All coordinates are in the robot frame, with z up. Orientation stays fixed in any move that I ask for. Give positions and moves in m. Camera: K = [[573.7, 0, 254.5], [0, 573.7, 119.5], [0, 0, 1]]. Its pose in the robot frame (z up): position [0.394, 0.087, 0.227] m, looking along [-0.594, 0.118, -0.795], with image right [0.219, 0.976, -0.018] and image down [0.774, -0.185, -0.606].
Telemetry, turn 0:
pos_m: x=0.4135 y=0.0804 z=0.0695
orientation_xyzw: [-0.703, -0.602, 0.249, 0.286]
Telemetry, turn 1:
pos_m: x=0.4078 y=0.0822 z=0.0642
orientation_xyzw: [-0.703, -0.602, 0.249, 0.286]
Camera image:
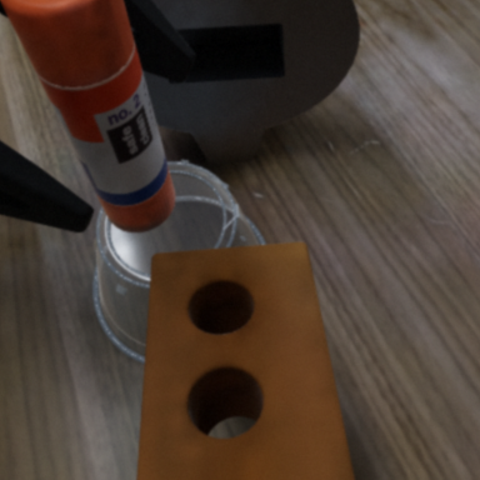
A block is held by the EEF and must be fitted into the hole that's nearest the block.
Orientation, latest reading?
[-0.703, -0.602, 0.249, 0.286]

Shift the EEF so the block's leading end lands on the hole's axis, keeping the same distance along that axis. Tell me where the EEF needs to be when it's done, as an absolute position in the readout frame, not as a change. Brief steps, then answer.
Now at x=0.4078 y=0.0822 z=0.0642
Move by x=0.0001 y=0.0005 z=-0.0005
x: 0.4078 + 0.0001 = 0.4079
y: 0.0822 + 0.0005 = 0.0827
z: 0.0642 - 0.0005 = 0.0637
Final answer: x=0.4079 y=0.0827 z=0.0637
